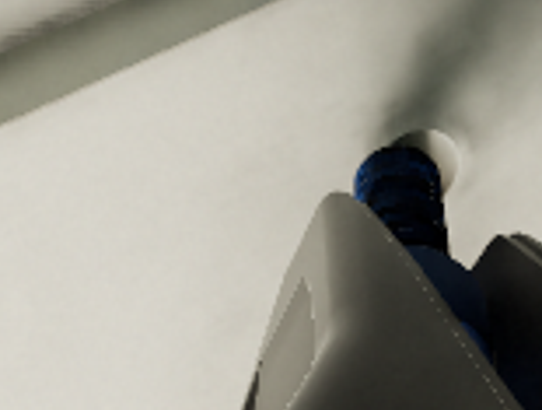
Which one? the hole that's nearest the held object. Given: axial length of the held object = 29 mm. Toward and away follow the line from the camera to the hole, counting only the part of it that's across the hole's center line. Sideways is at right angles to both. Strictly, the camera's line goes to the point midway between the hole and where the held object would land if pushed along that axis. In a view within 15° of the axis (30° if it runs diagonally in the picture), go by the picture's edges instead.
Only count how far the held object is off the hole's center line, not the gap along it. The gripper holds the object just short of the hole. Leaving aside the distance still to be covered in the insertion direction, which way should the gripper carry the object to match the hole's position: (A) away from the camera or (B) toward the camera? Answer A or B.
A
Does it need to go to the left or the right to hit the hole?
right
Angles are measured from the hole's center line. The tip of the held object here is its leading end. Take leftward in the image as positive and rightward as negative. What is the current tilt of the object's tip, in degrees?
-18°
